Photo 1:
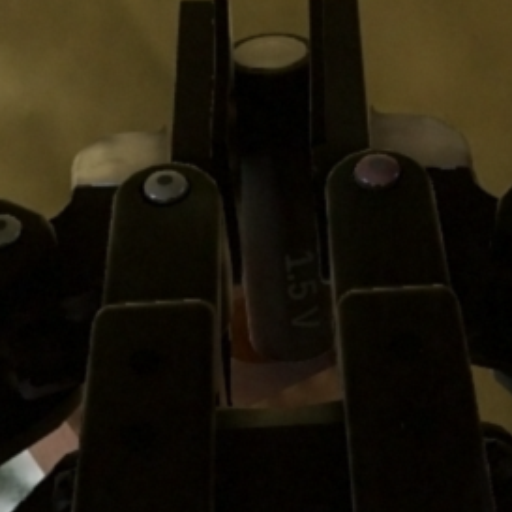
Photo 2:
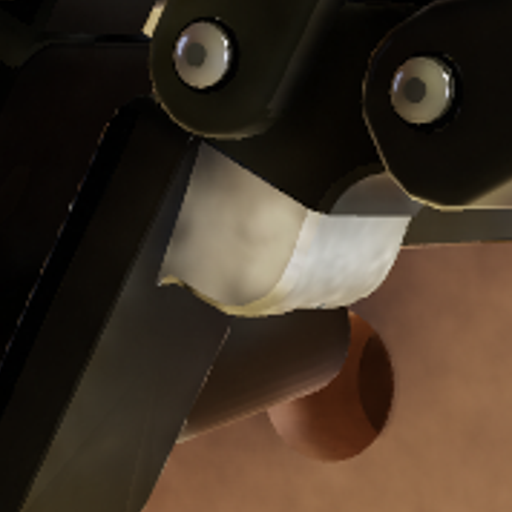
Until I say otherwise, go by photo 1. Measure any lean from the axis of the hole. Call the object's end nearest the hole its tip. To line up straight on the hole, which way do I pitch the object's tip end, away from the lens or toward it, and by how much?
Away from the lens, 9°
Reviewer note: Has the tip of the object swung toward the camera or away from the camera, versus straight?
The tip has swung 9° toward the camera.
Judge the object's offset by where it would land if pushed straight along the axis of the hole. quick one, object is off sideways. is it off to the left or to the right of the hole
to the right
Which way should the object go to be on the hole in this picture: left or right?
left
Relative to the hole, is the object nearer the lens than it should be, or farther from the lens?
Nearer
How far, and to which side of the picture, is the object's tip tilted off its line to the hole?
6° to the right
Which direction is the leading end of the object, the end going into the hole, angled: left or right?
right
